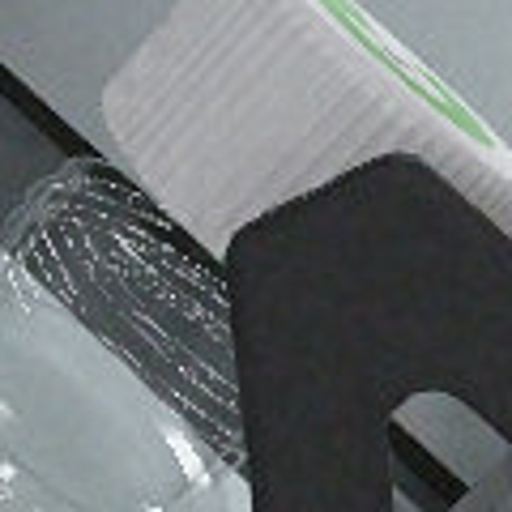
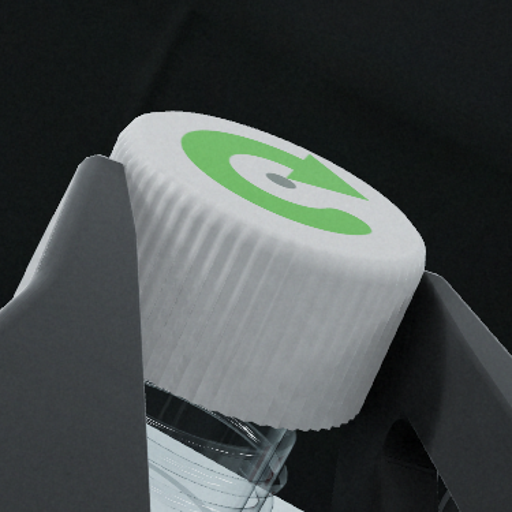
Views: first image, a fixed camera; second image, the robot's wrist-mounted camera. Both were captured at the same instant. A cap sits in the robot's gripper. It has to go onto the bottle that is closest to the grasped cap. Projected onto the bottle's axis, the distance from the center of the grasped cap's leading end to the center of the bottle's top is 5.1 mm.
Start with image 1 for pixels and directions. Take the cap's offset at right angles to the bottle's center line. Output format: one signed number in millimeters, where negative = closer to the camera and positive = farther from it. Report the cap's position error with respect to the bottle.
1.5

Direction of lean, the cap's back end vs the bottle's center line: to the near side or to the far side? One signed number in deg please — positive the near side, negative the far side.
4

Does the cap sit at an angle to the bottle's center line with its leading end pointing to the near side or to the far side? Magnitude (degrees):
4° to the far side

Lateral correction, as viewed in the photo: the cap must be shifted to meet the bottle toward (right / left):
Left

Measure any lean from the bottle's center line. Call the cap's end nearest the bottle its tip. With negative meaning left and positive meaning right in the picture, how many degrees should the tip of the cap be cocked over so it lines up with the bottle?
3°

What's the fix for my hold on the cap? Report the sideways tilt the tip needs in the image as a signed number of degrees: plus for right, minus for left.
3°

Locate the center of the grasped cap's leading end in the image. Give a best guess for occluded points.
(249, 214)

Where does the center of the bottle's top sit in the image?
(200, 259)

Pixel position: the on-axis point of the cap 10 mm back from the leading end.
(333, 124)

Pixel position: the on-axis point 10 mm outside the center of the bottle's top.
(278, 165)

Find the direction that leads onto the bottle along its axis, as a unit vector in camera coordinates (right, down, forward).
[-0.60, 0.74, 0.32]

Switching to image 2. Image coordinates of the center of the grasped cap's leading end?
(211, 336)

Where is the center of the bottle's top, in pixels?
(173, 372)

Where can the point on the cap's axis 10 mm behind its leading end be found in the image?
(252, 245)

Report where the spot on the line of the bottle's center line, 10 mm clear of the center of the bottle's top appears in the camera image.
(219, 283)

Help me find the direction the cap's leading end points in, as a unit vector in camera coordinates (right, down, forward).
[-0.39, 0.89, 0.22]

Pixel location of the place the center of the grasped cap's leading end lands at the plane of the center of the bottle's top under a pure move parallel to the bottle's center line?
(187, 381)

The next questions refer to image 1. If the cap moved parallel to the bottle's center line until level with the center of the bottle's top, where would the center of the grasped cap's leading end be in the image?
(209, 261)
